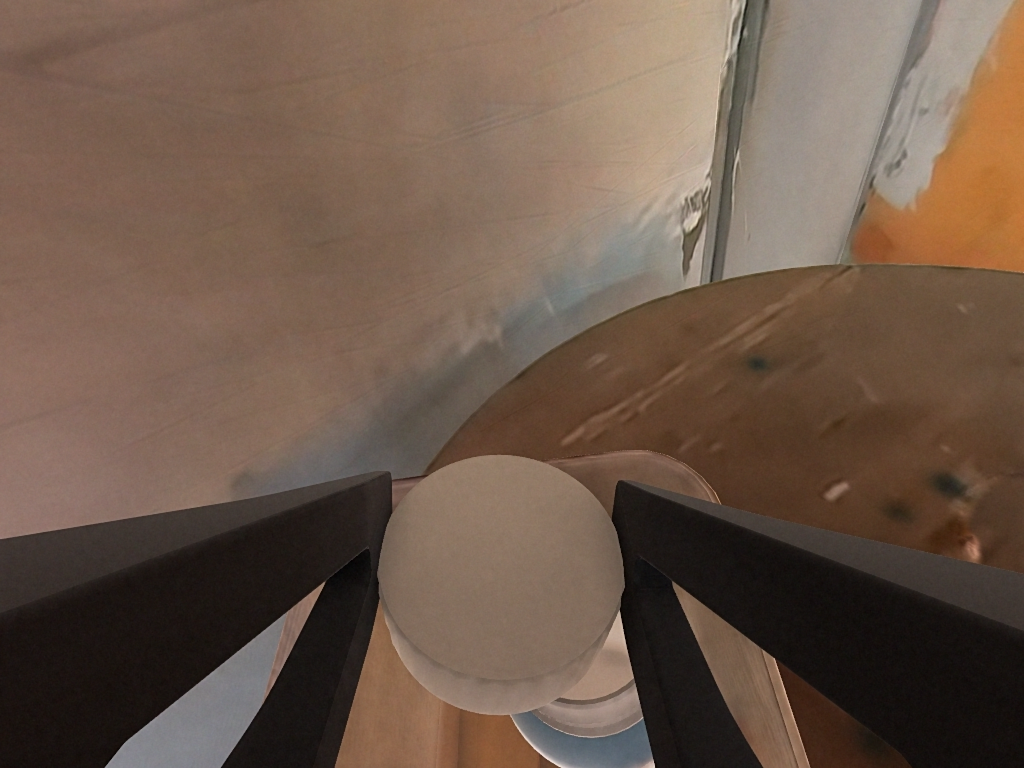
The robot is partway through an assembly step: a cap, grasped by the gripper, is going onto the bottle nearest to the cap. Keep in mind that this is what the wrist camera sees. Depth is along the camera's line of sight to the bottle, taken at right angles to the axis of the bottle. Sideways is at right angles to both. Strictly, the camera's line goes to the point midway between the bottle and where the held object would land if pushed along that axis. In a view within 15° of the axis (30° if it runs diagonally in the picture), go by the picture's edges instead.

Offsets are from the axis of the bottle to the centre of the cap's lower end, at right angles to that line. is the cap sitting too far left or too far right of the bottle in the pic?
too far left
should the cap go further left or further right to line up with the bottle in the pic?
further right
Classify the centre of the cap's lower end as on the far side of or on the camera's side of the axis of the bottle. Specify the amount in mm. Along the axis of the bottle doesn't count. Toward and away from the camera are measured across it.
far side, 5.7 mm
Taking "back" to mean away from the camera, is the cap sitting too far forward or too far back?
too far back
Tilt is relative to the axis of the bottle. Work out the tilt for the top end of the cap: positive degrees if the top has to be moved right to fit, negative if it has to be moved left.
-17.0°
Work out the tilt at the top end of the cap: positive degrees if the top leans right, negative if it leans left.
+17.0°
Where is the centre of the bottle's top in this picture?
(574, 604)
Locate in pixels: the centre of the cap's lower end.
(499, 586)
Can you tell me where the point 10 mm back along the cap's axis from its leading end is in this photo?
(501, 557)
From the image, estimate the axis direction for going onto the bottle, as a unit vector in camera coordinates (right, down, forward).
[0.20, 0.66, 0.73]
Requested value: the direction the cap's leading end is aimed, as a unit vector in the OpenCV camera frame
[-0.06, 0.77, 0.64]
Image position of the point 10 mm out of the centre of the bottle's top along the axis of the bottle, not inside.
(569, 586)
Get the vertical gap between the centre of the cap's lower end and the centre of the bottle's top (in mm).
11.2 mm
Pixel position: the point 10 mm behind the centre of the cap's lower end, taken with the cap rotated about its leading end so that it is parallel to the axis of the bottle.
(486, 565)
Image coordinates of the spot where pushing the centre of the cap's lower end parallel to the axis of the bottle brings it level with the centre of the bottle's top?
(511, 605)
